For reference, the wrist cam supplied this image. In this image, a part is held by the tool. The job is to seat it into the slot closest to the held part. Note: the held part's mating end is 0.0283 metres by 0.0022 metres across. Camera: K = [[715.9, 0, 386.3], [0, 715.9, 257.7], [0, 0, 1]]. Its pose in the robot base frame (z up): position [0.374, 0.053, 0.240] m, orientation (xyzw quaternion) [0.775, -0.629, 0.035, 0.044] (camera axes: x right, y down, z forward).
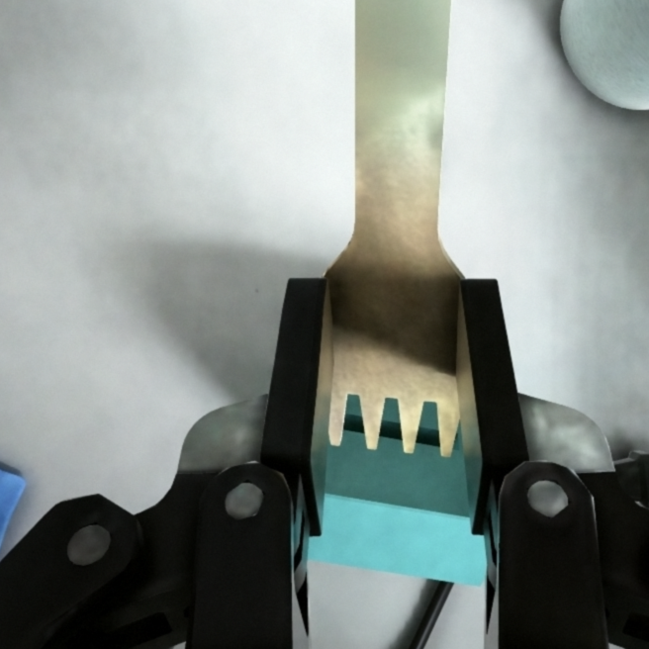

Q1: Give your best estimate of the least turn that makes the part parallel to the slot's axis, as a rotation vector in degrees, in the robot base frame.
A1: [6, -3, -11]
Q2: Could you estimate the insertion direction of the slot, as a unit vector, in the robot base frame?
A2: [-0.86, 0.00, -0.52]
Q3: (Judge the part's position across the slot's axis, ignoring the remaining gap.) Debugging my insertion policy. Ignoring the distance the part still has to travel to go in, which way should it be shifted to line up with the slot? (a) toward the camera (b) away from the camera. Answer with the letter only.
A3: b
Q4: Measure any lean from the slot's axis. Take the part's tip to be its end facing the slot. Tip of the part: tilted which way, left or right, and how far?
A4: 13° to the right
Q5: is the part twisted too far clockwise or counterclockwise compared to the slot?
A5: clockwise
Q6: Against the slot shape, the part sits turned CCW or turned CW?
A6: CW
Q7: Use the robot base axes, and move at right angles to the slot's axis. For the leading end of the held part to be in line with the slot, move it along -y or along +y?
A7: -y
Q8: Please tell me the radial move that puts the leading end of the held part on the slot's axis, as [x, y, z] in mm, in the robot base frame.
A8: [11.3, -5.3, -18.7]
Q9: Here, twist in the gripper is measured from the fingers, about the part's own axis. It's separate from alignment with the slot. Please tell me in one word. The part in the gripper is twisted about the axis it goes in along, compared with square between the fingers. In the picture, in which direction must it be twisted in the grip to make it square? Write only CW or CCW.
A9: CCW
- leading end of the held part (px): (390, 447)
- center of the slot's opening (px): (396, 430)
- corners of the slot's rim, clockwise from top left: (333, 411), (457, 433), (459, 450), (332, 427)
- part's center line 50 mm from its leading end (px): (396, 231)
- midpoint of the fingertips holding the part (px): (393, 316)
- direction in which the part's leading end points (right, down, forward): [-0.02, 0.87, 0.49]
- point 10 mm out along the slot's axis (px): (406, 401)
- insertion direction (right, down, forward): [-0.23, 0.82, 0.52]
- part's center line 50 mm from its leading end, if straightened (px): (459, 245)
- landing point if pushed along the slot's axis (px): (372, 499)
